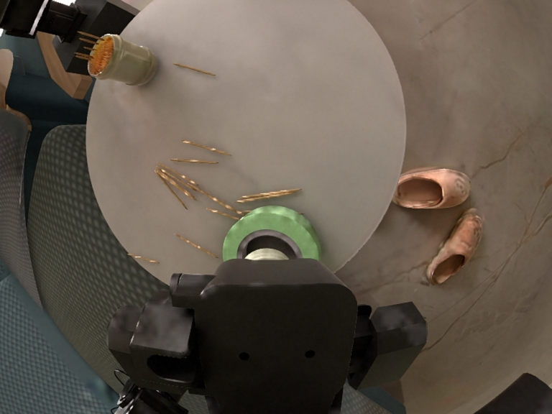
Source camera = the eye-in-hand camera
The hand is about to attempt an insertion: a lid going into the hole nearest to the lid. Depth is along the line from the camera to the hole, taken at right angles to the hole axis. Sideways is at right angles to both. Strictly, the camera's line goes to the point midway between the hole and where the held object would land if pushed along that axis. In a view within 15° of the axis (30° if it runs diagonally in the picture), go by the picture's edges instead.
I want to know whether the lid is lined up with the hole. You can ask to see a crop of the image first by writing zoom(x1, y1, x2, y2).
zoom(200, 210, 320, 330)
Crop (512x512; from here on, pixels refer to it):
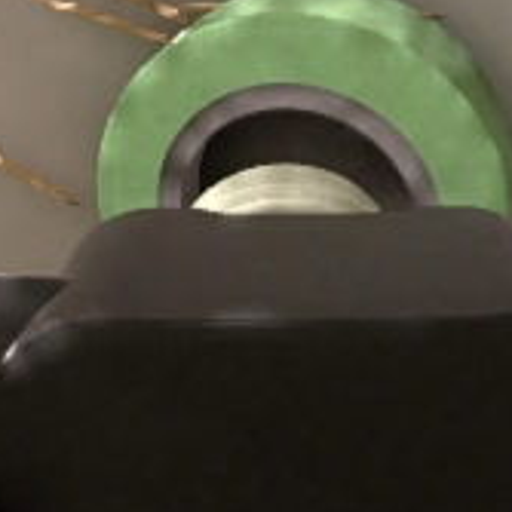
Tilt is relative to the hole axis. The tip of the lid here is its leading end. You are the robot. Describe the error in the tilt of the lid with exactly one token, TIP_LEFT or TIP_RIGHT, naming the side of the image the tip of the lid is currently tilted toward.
TIP_LEFT
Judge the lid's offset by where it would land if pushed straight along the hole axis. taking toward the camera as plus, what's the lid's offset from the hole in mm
-4.8 mm
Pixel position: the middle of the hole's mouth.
(295, 221)
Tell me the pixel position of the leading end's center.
(284, 265)
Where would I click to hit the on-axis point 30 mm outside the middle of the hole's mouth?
(258, 292)
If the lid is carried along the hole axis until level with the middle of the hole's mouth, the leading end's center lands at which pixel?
(296, 242)
